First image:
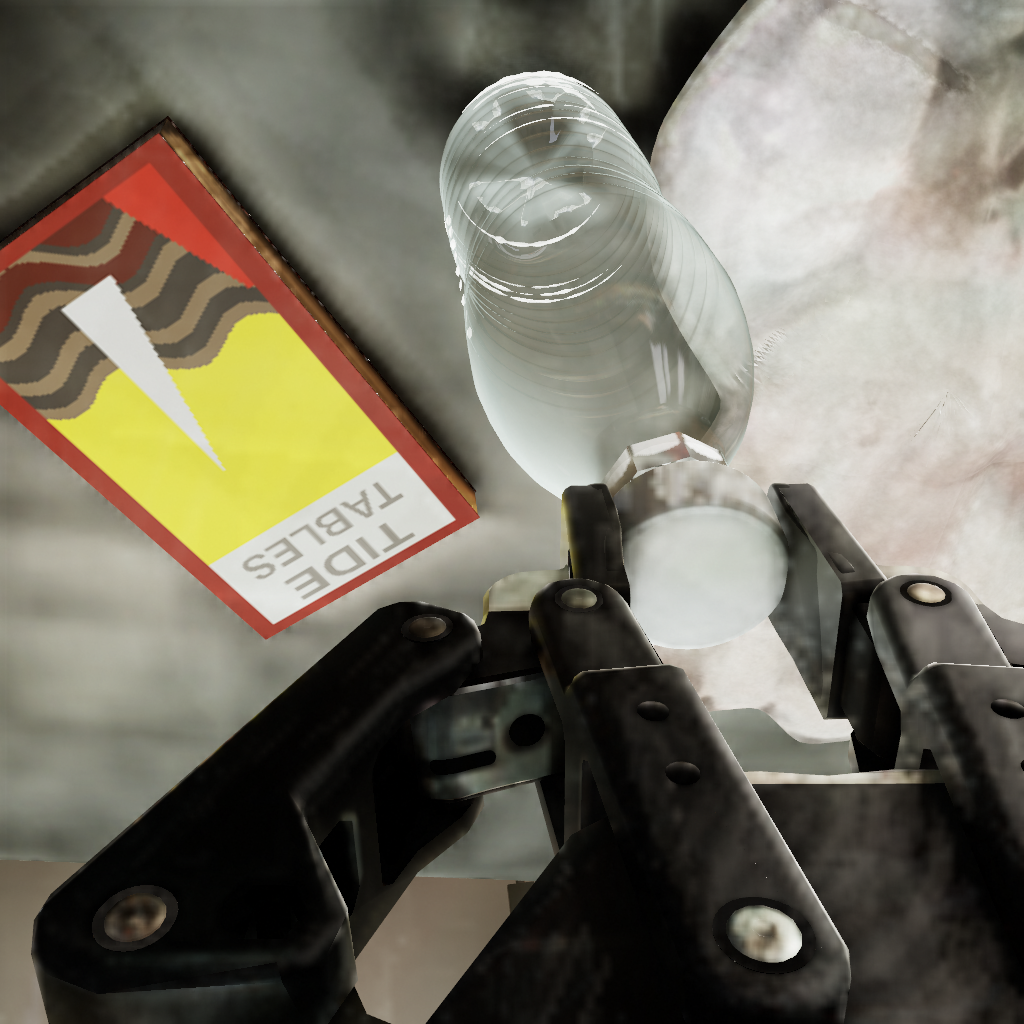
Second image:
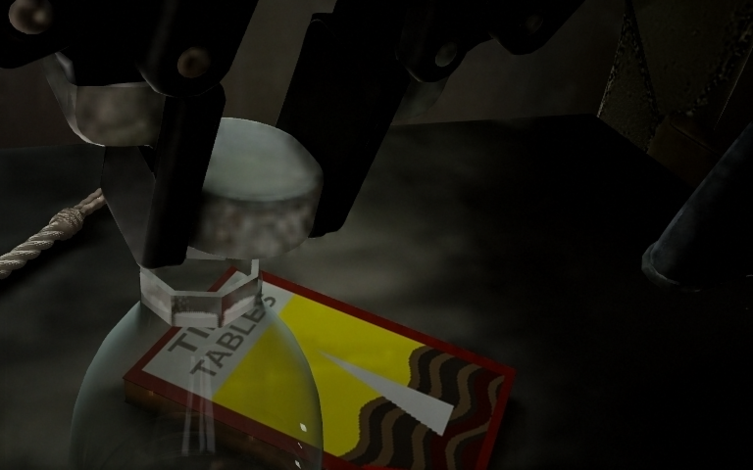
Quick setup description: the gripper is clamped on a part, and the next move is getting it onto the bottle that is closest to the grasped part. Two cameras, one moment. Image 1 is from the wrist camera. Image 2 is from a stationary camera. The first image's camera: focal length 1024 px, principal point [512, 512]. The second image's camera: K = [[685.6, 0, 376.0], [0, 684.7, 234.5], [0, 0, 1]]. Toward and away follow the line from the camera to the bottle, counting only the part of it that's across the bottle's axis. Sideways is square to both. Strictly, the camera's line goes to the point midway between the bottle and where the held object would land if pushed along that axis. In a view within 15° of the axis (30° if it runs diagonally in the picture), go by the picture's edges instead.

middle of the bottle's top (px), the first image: [673, 514]
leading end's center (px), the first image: [684, 537]
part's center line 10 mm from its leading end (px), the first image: [695, 574]
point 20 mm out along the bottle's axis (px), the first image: [702, 586]
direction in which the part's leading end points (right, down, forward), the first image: [-0.03, -0.55, 0.84]
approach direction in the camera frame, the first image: [-0.11, -0.59, 0.80]
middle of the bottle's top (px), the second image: [202, 258]
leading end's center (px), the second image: [235, 209]
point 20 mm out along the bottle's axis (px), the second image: [203, 175]
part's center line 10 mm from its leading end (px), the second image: [242, 164]
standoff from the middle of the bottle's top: 16.2 mm
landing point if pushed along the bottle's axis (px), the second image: [231, 275]
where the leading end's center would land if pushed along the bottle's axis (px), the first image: [662, 481]
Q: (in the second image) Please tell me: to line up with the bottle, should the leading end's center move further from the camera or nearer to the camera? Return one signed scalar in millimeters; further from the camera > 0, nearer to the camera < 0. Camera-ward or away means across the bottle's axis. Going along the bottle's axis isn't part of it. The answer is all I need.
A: 5.4
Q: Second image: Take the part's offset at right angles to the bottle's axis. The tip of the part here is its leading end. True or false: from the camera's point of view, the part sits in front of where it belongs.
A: True
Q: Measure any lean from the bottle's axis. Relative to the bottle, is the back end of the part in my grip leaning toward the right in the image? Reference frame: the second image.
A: Yes
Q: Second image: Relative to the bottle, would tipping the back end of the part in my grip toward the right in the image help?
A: No
